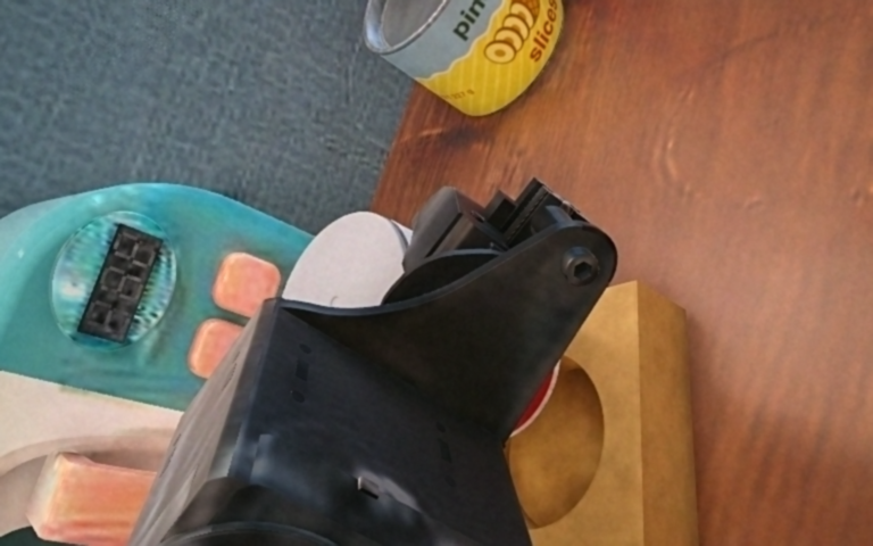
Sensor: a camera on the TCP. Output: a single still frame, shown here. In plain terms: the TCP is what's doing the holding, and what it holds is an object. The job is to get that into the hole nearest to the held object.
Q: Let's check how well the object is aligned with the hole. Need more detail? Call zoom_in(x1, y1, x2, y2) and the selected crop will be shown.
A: zoom_in(230, 46, 730, 546)
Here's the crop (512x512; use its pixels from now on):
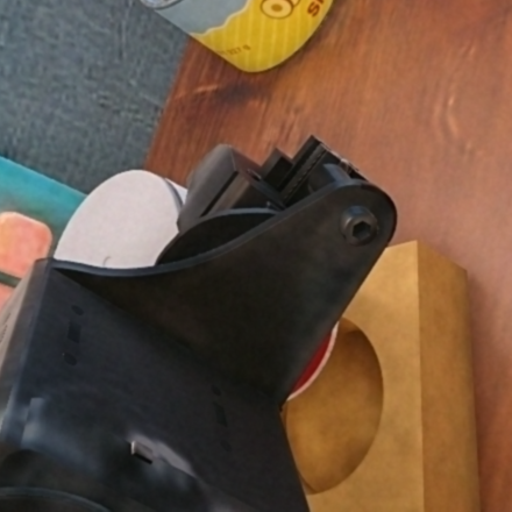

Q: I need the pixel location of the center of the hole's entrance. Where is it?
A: (306, 399)

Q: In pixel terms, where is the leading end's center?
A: (273, 325)

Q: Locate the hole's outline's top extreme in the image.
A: (333, 313)

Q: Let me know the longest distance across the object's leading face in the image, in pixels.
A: 160

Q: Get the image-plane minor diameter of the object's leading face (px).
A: 122

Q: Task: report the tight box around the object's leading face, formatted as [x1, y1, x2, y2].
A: [214, 249, 340, 406]

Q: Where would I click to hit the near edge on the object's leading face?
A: (336, 344)

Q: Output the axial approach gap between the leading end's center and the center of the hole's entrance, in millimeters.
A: 12.1

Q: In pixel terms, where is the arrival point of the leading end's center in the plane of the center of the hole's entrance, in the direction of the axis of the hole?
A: (301, 336)

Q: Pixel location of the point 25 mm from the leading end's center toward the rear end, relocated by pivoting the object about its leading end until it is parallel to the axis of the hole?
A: (207, 300)

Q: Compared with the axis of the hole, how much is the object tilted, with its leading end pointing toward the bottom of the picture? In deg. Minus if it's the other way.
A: -1

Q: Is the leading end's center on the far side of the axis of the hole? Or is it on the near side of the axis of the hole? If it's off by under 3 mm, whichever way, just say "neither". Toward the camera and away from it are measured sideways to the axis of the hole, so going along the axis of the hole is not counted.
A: far side

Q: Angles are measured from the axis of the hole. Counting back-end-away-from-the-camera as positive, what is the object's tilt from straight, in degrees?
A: -5 degrees

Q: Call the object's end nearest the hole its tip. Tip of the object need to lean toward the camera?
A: Yes
